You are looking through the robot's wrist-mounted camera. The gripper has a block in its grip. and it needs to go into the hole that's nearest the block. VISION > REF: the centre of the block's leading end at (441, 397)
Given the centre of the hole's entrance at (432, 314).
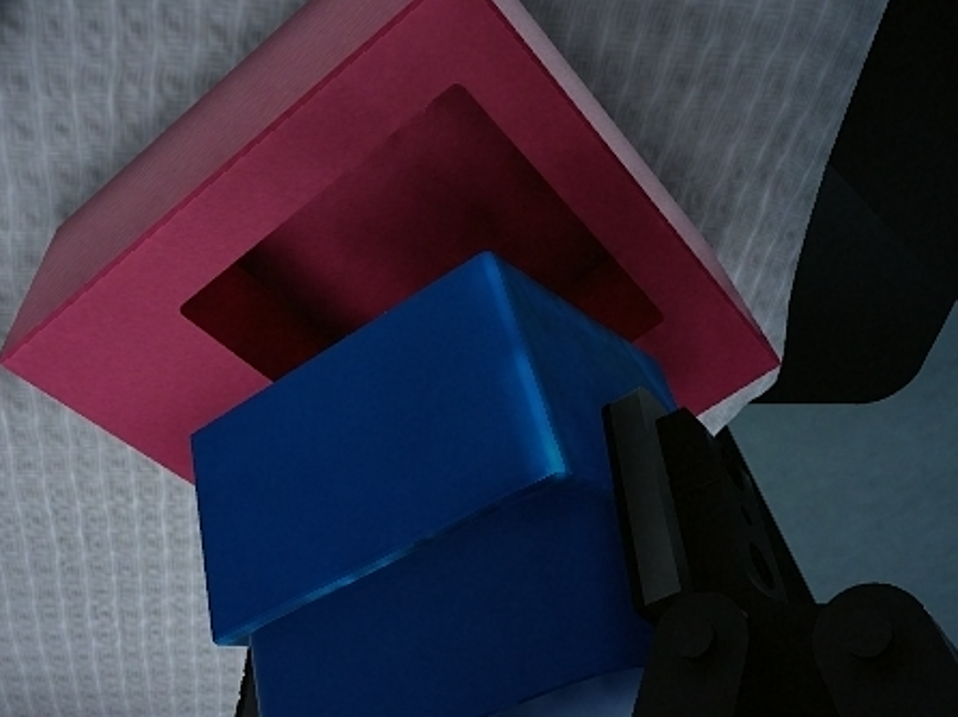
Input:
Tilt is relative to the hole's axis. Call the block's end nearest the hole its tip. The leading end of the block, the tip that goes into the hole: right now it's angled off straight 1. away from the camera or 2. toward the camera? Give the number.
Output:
2

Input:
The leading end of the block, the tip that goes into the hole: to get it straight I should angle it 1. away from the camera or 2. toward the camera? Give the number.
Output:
1

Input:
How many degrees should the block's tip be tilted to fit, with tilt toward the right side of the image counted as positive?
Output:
6°

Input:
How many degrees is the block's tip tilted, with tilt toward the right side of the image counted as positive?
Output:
-6°

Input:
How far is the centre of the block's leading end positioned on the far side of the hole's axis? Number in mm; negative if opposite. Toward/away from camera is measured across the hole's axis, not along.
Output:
7

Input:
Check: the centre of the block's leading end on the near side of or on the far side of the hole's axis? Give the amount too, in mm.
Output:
7 mm to the far side

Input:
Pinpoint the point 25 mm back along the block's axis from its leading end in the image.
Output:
(476, 525)

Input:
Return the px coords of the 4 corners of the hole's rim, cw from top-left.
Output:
(175, 310), (457, 79), (667, 319), (413, 486)

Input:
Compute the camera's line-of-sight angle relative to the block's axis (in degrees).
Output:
65

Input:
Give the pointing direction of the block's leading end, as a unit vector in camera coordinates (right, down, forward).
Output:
[-0.25, -0.82, 0.51]

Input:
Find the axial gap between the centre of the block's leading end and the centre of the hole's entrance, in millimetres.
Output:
16

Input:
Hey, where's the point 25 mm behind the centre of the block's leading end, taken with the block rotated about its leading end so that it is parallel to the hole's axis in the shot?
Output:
(455, 499)

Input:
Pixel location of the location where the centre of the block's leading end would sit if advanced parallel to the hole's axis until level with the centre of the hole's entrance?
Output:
(433, 344)
